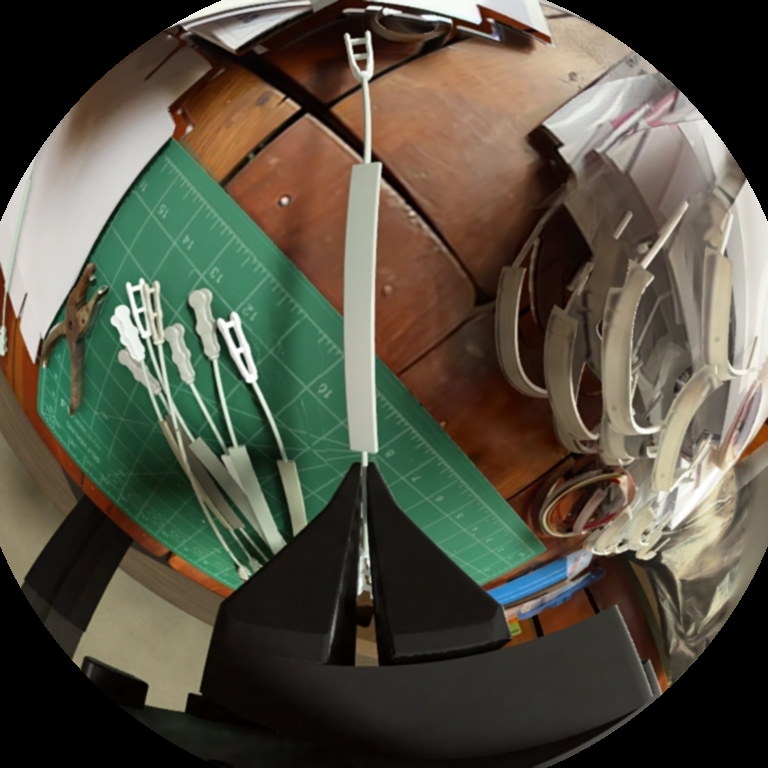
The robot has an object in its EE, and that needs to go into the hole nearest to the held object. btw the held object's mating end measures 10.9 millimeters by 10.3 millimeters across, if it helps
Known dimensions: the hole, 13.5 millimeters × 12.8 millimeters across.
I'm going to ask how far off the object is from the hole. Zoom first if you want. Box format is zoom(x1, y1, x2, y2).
zoom(320, 520, 430, 630)
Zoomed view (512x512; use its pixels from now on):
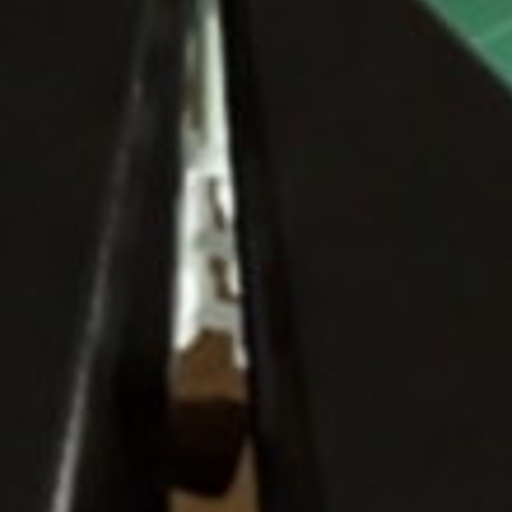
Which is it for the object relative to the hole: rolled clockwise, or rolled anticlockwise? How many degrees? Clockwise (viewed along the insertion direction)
Clockwise, 4°
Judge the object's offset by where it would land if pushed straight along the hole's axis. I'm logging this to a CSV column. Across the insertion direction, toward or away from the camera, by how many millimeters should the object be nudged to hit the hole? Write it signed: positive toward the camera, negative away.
5.4
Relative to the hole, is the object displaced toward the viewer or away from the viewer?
Away from the viewer
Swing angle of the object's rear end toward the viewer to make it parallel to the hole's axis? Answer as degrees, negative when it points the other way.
12
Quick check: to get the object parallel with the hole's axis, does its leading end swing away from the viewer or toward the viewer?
Away
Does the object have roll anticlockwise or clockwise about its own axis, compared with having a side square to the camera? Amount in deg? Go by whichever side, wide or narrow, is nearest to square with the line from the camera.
Clockwise, 27°
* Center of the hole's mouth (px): (189, 440)
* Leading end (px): (227, 338)
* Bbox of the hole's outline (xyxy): [116, 378, 260, 503]
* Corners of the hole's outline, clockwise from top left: (154, 378), (260, 405), (226, 503), (116, 472)
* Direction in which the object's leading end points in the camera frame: [0.03, 0.98, 0.22]
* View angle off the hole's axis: 20°
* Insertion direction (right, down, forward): [0.01, 0.91, 0.41]
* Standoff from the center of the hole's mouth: 16.9 mm
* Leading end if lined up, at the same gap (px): (177, 389)
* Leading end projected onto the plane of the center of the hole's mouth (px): (234, 393)
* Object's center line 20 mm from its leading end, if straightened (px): (216, 258)
